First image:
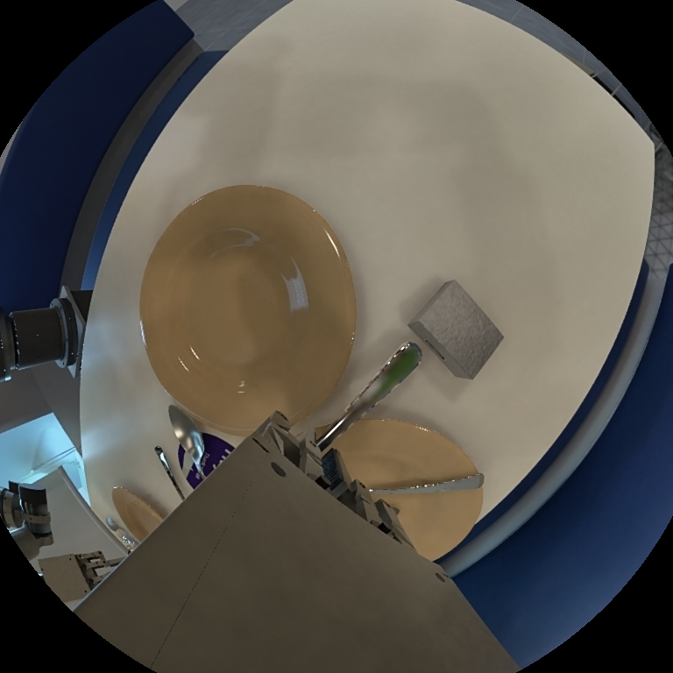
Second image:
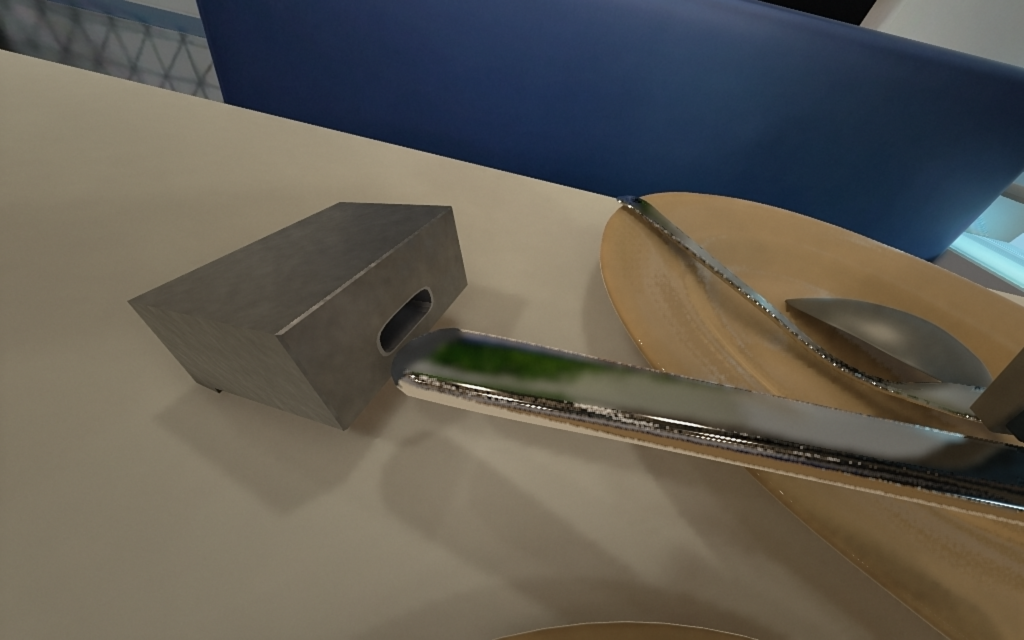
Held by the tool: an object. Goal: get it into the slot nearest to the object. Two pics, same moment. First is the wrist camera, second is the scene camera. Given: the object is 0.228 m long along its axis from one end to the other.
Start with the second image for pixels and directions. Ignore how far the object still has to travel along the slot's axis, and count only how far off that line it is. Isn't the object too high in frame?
No
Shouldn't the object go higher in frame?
Yes
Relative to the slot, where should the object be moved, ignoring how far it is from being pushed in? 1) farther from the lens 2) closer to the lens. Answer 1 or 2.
1
